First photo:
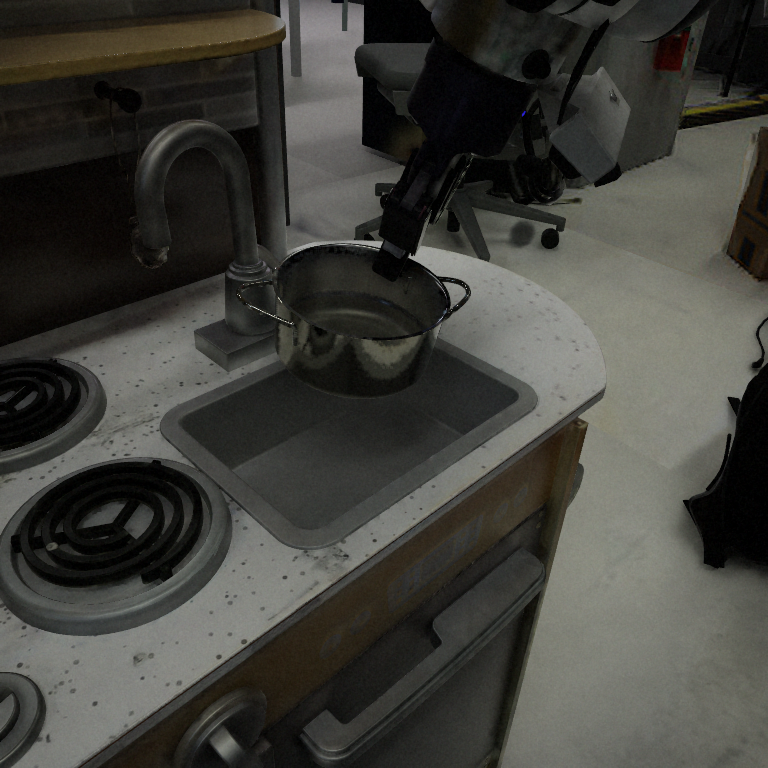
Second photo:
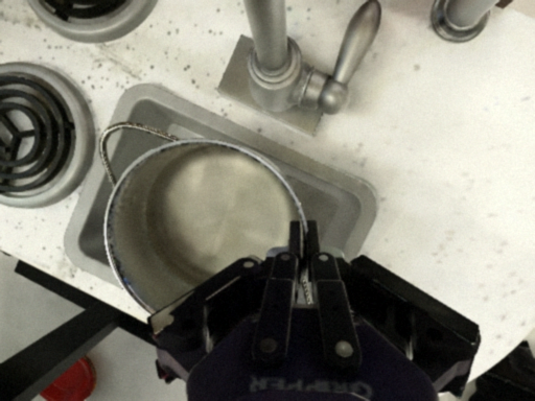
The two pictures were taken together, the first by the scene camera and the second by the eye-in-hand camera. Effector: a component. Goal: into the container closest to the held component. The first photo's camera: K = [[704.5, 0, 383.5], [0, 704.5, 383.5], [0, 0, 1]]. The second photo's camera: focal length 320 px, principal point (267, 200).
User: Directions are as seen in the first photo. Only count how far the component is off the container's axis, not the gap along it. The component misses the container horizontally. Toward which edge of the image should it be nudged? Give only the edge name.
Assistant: right
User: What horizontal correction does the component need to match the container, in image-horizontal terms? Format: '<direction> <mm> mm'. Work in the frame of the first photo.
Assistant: right 5 mm
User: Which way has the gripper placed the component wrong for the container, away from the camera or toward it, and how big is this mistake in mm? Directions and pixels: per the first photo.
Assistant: Away from the camera, 21 mm.
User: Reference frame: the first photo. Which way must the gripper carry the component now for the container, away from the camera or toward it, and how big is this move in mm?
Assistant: Toward the camera, 21 mm.
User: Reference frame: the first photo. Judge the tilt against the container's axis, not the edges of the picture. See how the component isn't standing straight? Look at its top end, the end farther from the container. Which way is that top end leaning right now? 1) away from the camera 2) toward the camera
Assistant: 2
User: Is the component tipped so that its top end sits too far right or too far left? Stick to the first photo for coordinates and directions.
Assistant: right
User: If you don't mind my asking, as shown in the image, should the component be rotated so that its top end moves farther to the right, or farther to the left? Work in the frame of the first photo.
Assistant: Its top end should move 7° farther to the left.
